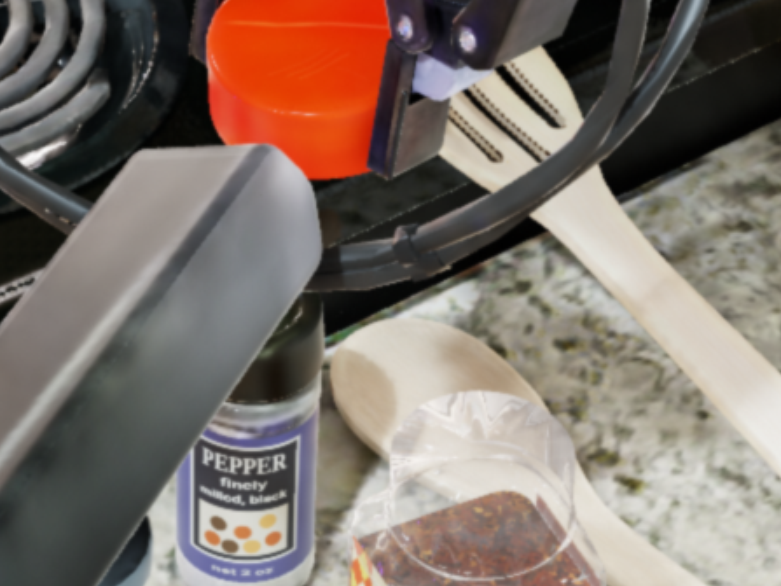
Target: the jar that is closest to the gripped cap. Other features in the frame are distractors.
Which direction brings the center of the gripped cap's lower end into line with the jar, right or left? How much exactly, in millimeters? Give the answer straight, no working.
right, 46 mm
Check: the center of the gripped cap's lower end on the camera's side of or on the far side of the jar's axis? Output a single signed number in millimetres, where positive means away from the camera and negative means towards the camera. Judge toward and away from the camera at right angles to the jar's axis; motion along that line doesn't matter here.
-9
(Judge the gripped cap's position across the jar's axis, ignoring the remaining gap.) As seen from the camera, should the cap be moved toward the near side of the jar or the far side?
far
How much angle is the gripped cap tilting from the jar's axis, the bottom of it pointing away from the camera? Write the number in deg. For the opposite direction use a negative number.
5
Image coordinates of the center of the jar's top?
(483, 455)
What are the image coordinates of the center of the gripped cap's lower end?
(324, 100)
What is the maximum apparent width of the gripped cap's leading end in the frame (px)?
229 px
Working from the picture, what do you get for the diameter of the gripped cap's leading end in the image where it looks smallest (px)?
158 px
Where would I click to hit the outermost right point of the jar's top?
(577, 460)
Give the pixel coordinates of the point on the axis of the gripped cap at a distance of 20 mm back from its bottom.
(320, 41)
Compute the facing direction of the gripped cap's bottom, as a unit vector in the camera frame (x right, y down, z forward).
[0.00, 0.67, 0.74]
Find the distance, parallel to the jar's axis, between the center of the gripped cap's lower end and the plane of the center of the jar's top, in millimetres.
127 mm
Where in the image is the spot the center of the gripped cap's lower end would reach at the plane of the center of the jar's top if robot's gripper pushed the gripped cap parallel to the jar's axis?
(311, 469)
